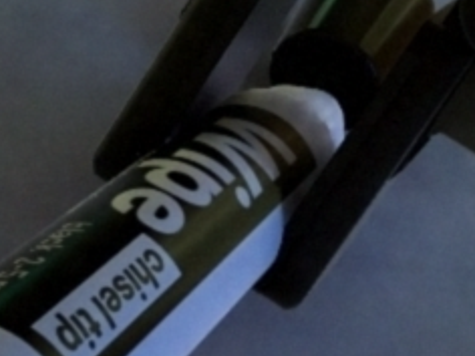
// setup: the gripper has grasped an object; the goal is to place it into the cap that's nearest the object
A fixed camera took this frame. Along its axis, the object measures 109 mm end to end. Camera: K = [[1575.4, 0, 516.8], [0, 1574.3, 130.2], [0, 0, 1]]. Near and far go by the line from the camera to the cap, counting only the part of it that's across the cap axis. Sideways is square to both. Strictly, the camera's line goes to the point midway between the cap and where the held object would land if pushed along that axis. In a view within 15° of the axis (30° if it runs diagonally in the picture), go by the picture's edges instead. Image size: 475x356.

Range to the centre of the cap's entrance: 22.1 cm

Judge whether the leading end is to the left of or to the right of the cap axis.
Right

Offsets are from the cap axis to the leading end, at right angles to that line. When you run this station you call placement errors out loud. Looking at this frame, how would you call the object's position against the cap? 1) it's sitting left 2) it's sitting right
2

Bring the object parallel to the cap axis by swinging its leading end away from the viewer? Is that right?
No
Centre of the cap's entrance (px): (323, 82)
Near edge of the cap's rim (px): (347, 46)
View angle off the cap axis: 37°
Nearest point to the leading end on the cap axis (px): (304, 110)
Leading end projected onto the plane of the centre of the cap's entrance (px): (333, 89)
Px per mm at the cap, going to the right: 7.2
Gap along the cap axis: 7.6 mm
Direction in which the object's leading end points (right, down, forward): [0.19, -0.29, 0.94]
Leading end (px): (314, 117)
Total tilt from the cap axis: 15°
